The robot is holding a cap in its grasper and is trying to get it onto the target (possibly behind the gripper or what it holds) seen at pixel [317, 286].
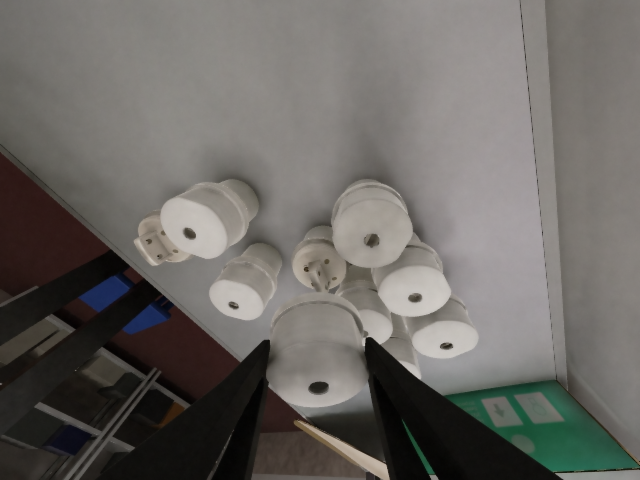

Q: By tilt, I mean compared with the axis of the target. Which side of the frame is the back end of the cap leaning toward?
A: Right
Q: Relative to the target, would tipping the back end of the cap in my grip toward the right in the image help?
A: No
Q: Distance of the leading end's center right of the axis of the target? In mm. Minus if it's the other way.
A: +4.1
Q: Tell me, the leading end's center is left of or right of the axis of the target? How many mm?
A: 4.1 mm right
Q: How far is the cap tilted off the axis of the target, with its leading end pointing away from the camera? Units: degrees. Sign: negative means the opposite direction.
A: +7
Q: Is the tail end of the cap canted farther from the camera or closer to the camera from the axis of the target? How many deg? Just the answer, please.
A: 7° closer
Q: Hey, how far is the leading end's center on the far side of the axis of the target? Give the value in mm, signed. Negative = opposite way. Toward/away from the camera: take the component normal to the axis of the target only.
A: -0.6
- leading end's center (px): [316, 328]
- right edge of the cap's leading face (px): [360, 331]
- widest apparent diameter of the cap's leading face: 91 px
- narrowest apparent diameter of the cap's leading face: 66 px
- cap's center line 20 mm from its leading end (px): [318, 362]
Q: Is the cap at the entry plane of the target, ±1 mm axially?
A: no
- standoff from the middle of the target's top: 33.0 mm
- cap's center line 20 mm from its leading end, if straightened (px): [310, 364]
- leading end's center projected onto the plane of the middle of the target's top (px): [323, 287]
